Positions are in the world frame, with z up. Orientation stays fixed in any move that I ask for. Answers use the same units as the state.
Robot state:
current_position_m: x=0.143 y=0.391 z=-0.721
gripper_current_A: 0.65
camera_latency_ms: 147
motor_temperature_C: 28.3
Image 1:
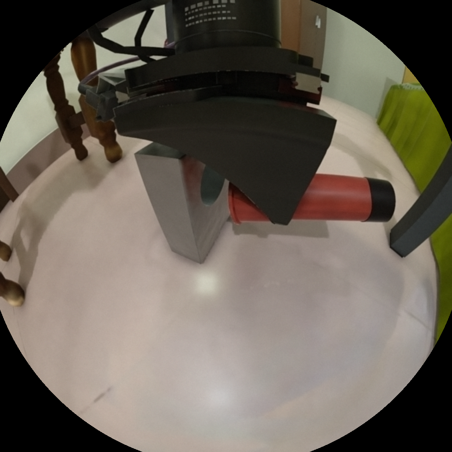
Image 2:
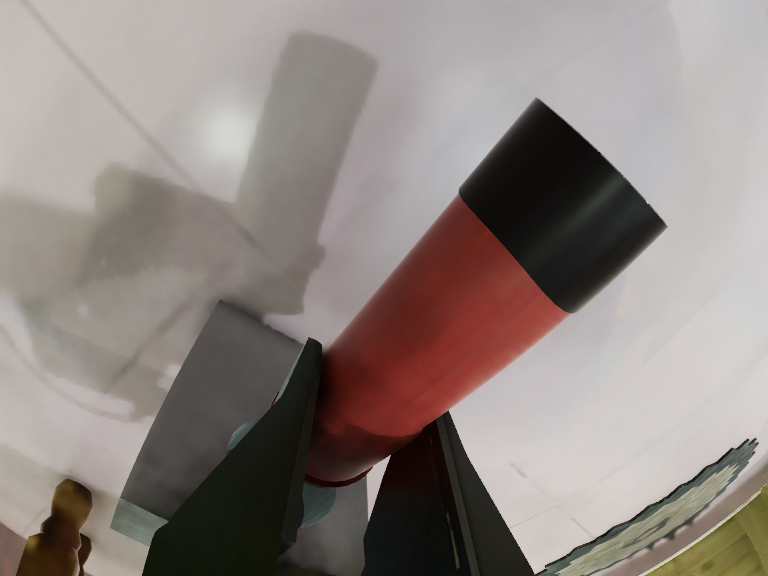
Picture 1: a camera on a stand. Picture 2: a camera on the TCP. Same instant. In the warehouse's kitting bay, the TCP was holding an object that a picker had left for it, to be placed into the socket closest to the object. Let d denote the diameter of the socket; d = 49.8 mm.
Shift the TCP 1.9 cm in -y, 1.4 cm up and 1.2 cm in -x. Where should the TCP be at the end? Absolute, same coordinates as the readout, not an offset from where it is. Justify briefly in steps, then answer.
Now at x=0.143 y=0.391 z=-0.721
Move by x=-0.012 y=-0.019 z=0.014
x: 0.143 - 0.012 = 0.131
y: 0.391 - 0.019 = 0.372
z: -0.721 + 0.014 = -0.707
Answer: x=0.131 y=0.372 z=-0.707
